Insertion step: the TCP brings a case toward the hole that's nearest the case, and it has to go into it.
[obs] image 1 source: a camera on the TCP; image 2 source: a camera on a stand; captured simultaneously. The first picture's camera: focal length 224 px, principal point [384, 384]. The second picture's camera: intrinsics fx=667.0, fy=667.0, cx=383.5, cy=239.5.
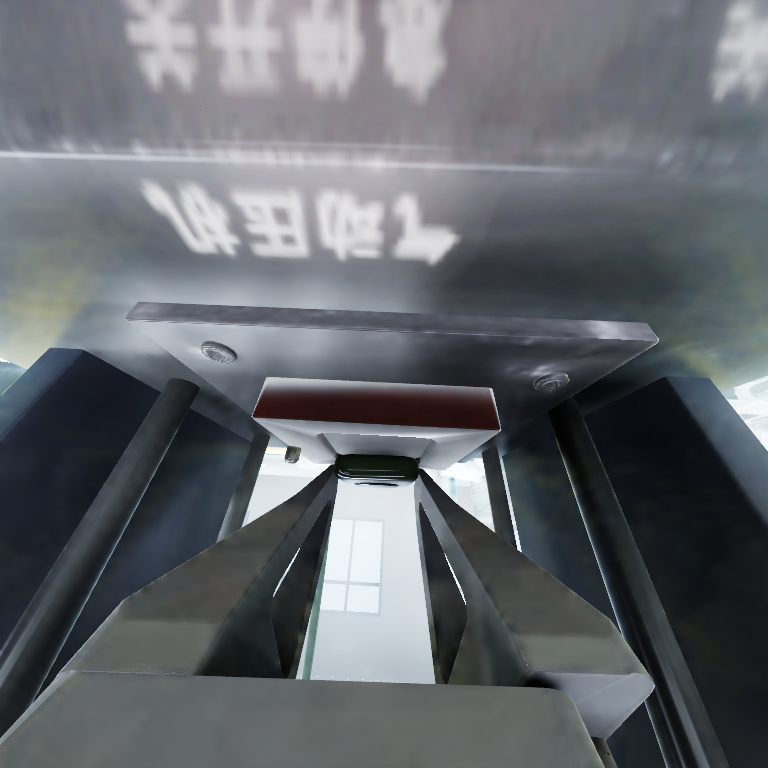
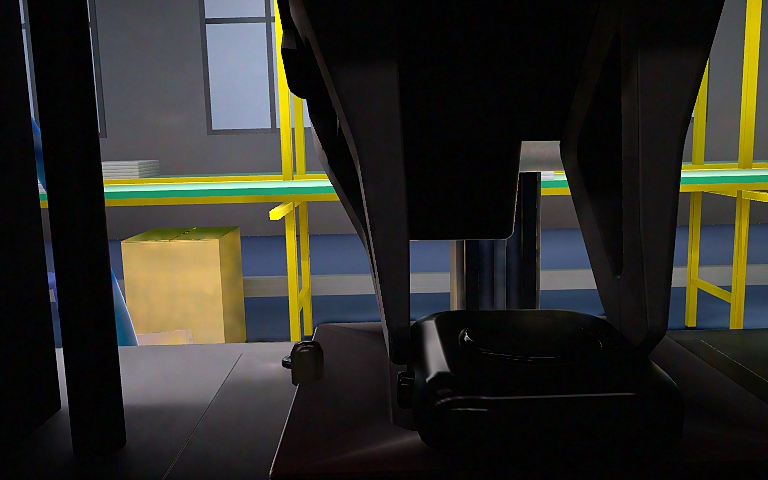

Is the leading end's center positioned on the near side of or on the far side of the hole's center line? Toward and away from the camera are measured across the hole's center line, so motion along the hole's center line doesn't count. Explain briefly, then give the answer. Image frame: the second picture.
The second picture: leading end at [525, 399], hole at [506, 371]
The first picture: leading end at [377, 462], hole at [377, 452]
Let g be the gap along the axis, d the offset away from the second picture's camera, and s the offset to the right in the second picture
s ≈ 3.4 mm
In the second picture it looks -4.5 mm out along the axis: 0.94 g + 0.34 d = -4.5
In the first picture it looks 5.0 mm out along the axis: 0.97 g - 0.22 d + 0.04 s = 5.0
Solving: g = 1.2 mm, d = -16.7 mm
So: near side
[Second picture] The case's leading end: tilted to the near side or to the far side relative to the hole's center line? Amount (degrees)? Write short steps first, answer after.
If it were straight, the case would be seen about 68° from end-on
It's seen about 67° from end-on
Its tail end leans 68 - 67 = 1° to the near side, so its leading end points to the far side
So: far side, 1 deg
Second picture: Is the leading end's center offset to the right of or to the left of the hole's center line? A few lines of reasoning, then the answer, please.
Leading end at [525, 399], hole at [506, 371]
Gap along the axis ≈ 1.2 mm
Pushed straight in, it lands at [525, 406]
Its miss has a component of 19.1 px right
Scale that way ≈ 5.66 px/mm
Offset = 19.1 / 5.66 = 3.4 mm
So: right
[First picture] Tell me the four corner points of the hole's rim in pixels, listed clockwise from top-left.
[309, 431], [442, 438], [421, 466], [335, 461]
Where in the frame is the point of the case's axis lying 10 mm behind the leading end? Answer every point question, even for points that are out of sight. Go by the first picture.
[376, 483]
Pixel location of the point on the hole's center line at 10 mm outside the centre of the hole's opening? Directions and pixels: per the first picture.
[375, 475]
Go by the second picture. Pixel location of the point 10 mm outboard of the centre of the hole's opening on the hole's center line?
[506, 321]
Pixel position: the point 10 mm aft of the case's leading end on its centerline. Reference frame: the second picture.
[527, 342]
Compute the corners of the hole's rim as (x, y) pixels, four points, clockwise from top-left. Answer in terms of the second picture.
[381, 335], [588, 329], [693, 424], [384, 433]
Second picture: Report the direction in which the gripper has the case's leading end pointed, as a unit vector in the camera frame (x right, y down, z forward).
[0.01, 0.98, 0.18]
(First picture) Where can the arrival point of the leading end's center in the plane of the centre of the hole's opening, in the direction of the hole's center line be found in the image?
[377, 460]
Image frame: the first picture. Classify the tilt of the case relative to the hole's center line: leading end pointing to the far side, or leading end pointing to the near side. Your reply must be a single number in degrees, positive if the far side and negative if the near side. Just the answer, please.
-2
